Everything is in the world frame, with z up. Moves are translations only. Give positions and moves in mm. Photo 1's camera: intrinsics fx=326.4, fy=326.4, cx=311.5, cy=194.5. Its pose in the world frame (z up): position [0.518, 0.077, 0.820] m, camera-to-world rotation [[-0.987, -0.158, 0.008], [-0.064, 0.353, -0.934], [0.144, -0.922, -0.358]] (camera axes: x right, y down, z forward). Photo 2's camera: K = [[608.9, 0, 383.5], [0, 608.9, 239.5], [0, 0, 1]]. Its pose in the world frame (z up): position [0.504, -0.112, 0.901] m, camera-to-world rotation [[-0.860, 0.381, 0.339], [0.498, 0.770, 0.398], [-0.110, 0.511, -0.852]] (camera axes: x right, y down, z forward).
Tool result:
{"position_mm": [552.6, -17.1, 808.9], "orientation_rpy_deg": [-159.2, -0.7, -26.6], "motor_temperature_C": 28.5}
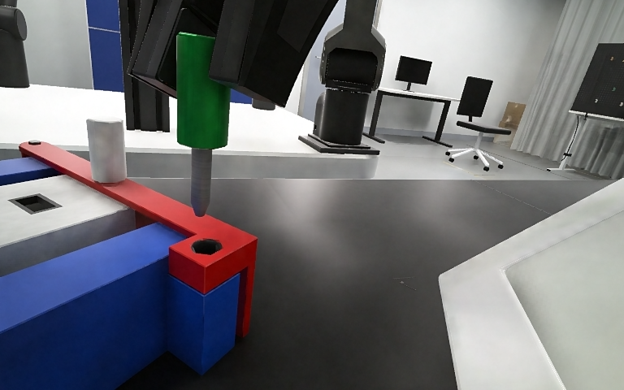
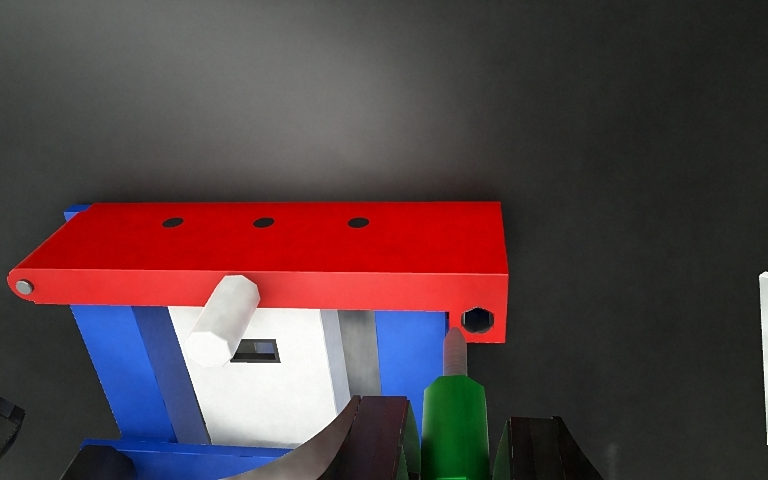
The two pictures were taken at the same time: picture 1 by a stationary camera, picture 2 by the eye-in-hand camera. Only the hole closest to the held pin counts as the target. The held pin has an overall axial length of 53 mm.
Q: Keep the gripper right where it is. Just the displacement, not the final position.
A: [0.0, 0.0, 0.0]
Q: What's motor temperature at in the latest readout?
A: 28.5 C
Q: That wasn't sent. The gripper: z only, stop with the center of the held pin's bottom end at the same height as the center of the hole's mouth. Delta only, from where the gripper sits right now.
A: [0.0, 0.0, -7.6]
